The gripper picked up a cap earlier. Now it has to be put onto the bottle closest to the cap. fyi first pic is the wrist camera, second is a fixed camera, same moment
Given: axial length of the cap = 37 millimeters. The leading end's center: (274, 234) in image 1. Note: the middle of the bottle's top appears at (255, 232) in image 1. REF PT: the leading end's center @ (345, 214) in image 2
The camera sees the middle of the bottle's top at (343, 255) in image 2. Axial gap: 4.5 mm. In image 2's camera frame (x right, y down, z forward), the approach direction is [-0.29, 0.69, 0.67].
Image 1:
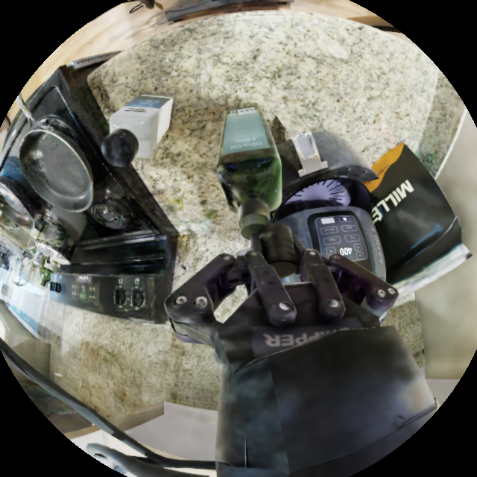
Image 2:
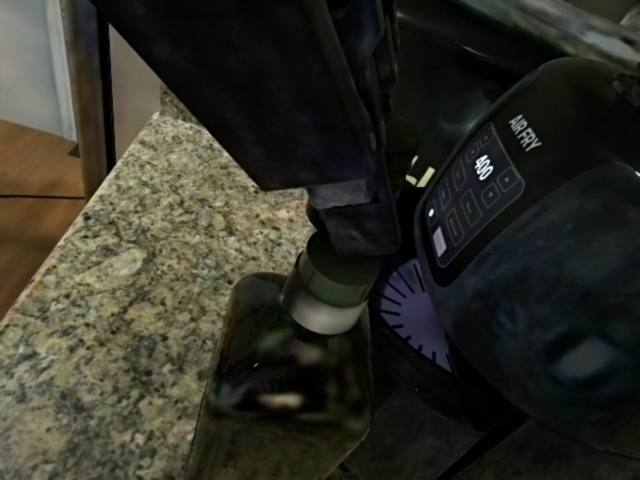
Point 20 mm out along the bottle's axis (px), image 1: (256, 251)
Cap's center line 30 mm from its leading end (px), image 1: (278, 262)
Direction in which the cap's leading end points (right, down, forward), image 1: [0.02, -0.79, 0.61]
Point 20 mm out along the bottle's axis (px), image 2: (364, 214)
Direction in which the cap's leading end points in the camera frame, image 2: [-0.20, 0.70, 0.69]
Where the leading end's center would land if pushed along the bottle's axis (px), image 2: (342, 222)
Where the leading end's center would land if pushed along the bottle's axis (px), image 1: (273, 230)

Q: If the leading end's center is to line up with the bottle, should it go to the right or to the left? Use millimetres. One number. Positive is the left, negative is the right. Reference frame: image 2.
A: -5.7

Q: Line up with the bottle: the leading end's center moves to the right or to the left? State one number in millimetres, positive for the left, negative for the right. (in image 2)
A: -5.7

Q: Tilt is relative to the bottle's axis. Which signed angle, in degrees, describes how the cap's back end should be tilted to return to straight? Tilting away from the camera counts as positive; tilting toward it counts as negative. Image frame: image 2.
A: +2°

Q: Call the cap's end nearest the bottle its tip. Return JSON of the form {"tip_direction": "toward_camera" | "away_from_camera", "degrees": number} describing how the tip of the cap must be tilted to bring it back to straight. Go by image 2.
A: {"tip_direction": "toward_camera", "degrees": 2}

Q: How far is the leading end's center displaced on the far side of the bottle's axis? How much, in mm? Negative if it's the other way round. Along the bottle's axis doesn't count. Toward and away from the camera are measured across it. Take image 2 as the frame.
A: 16.3

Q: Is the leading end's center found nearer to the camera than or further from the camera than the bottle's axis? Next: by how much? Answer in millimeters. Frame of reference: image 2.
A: Further, 16.3 mm

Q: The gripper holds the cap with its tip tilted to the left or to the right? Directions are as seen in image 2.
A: The tip is tilted to the right.

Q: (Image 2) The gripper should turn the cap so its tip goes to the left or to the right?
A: So the tip goes to the left.

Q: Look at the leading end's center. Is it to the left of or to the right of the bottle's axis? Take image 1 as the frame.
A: Right

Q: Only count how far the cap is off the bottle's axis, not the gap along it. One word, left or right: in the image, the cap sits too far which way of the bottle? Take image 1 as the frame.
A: right
